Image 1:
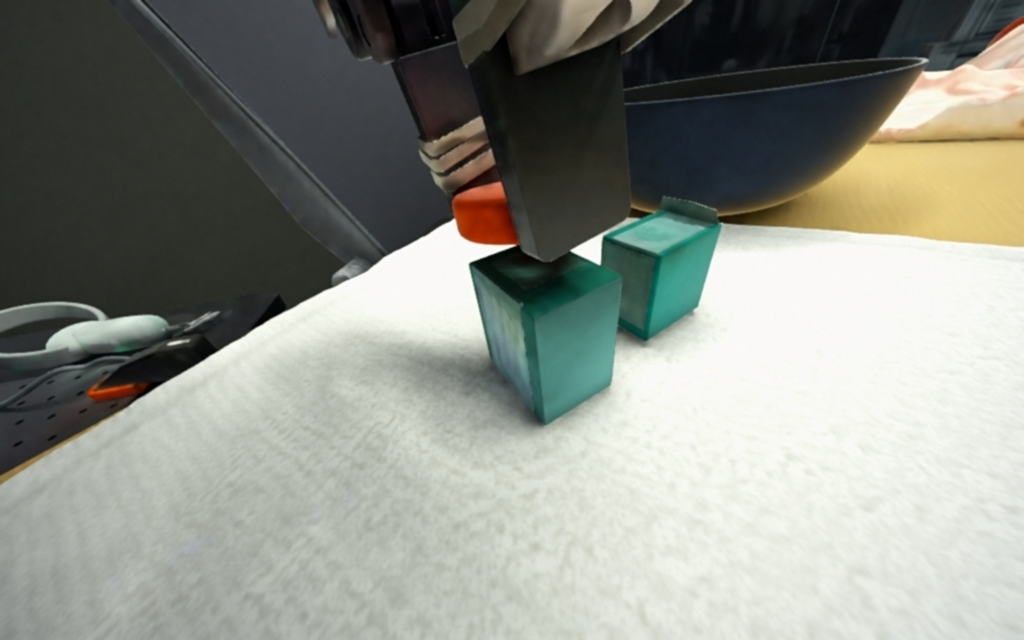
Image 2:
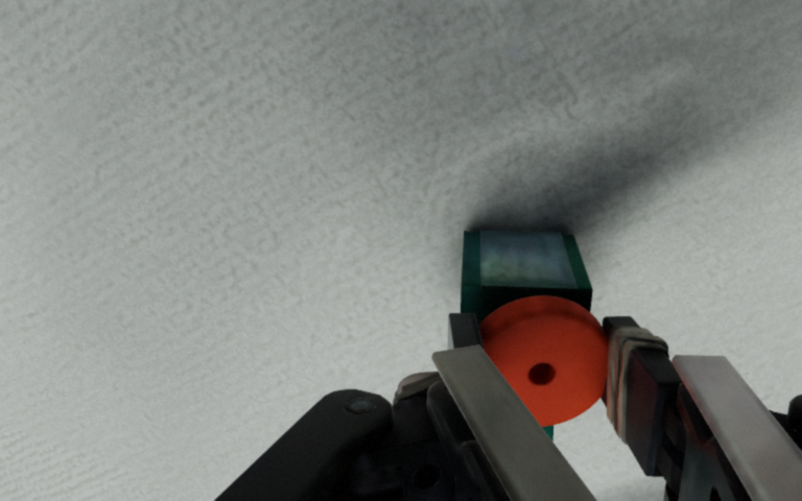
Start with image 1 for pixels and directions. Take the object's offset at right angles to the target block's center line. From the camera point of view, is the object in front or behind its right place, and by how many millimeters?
Behind, 2 mm
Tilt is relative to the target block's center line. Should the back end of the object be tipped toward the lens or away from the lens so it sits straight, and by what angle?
Toward the lens, 7°
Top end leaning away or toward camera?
away
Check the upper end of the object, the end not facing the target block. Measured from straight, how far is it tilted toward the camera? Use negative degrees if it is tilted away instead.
-7°
